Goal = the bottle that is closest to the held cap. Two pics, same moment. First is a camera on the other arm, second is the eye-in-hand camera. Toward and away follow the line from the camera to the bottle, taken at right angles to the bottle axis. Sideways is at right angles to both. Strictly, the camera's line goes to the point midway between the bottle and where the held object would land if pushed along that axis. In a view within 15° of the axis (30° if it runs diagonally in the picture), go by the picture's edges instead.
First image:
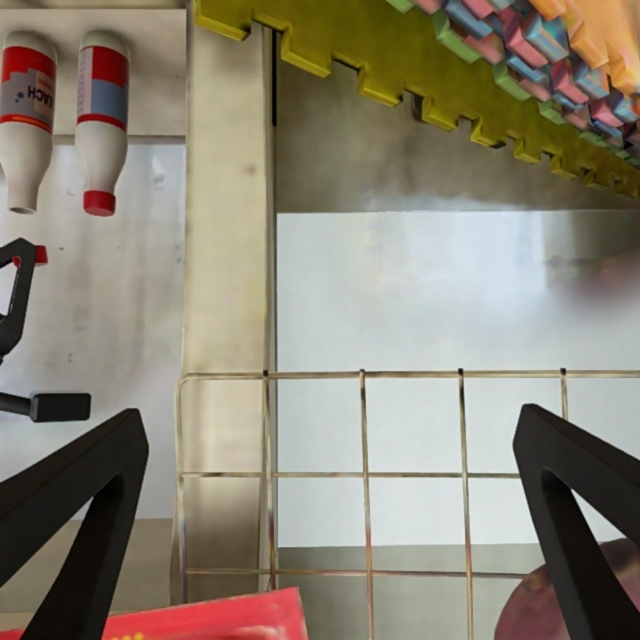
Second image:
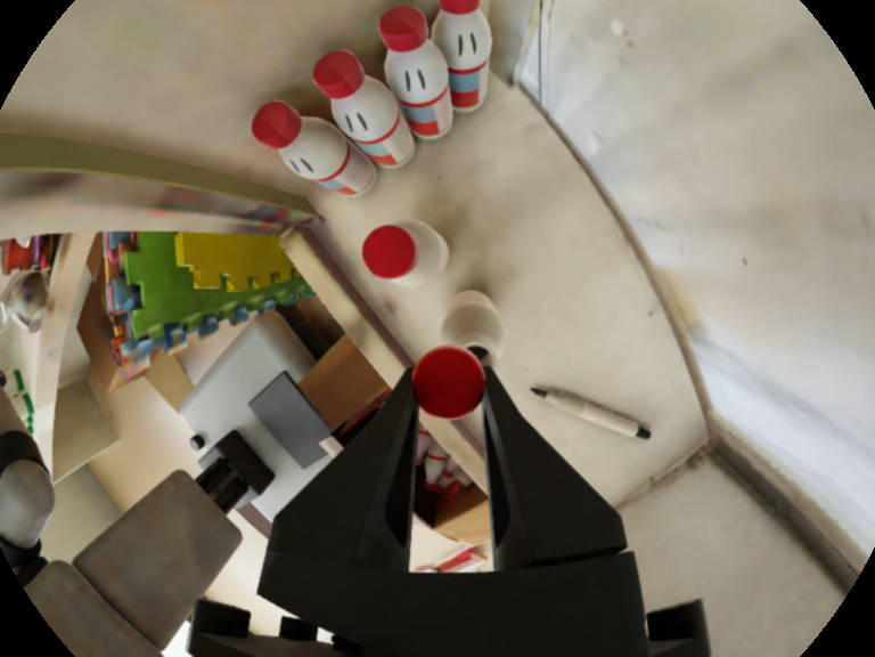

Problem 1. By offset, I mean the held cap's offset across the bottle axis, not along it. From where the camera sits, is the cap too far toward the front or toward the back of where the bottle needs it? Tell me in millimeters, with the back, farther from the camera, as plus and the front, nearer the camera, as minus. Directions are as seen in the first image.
-9.7 mm

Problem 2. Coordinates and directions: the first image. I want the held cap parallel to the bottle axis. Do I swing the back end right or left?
Left

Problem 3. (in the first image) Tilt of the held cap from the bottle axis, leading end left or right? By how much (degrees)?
Left, 12°
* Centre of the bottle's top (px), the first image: (22, 210)
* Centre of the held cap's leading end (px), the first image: (28, 247)
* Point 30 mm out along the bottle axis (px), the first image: (20, 246)
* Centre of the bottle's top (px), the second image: (475, 363)
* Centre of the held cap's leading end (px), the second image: (449, 378)
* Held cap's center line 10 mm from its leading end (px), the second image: (448, 382)
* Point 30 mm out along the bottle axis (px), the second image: (476, 388)
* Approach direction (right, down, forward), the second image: [0.08, -0.21, 0.97]
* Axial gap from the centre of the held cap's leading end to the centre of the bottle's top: 33.1 mm
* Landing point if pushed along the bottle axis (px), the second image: (452, 353)
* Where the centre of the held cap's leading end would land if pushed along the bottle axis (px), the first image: (30, 208)
